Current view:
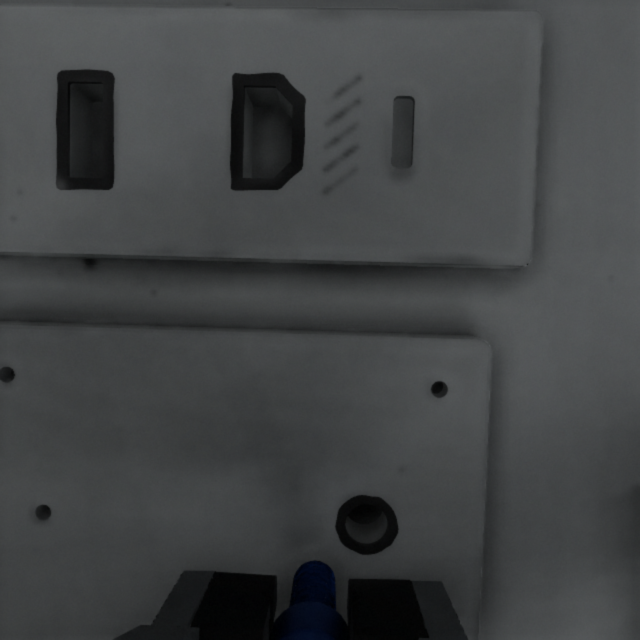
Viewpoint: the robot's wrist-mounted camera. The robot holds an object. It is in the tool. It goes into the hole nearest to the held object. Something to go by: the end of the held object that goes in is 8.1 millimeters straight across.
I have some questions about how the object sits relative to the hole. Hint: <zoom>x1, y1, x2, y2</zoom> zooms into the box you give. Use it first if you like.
<zoom>210, 410, 440, 640</zoom>
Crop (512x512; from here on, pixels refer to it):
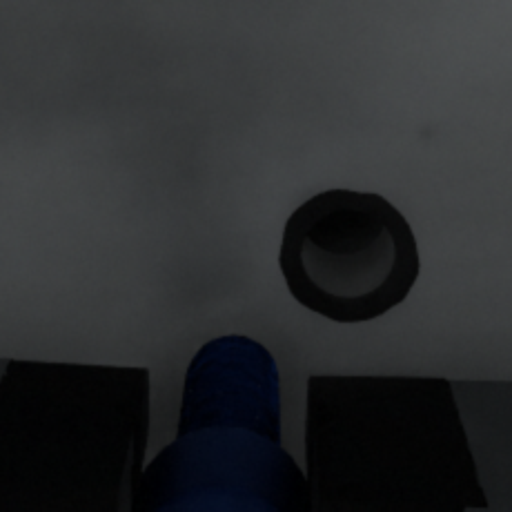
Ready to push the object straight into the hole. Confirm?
No. Tilt the object's rear end 5° away from the viewer, pivoting on its leading end. Move the object 11 mm to the right and 7 mm toward the viewer. Then slide it straight in.
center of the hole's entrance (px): (348, 256)
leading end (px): (232, 379)
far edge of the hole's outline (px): (349, 302)
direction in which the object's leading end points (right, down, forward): [0.02, 0.04, 1.00]
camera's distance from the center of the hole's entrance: 11.4 cm
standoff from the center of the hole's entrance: 8 mm
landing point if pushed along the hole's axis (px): (235, 334)
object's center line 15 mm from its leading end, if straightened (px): (224, 492)
